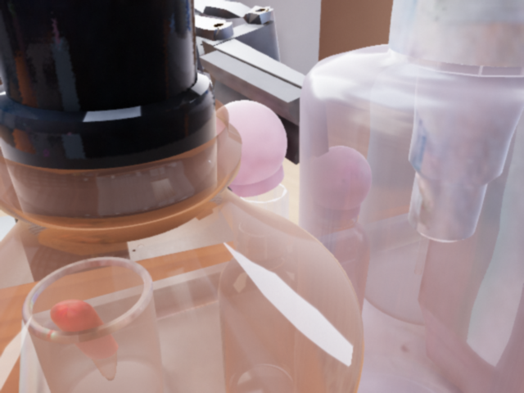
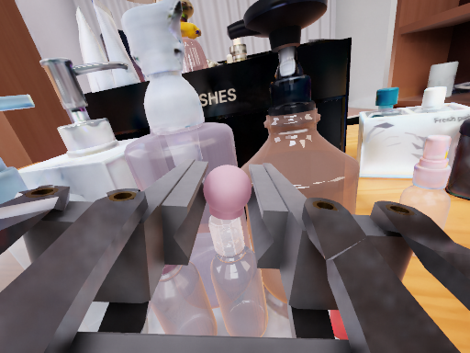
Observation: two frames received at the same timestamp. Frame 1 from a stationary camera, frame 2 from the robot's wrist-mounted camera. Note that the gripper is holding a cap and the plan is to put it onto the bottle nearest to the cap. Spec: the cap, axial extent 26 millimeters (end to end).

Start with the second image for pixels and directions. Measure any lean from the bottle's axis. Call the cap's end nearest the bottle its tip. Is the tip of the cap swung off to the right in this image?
No.
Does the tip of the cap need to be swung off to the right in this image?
Yes.
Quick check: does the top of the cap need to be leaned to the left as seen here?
Yes.
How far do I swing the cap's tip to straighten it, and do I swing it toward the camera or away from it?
3°, toward the camera
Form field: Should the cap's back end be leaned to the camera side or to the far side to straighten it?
The back end should be leaned 3° to the far side.
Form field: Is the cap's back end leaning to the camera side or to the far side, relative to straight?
The back end leans 3° to the camera side.
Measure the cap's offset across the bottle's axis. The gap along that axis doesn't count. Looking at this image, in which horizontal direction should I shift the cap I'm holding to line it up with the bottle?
To the left.
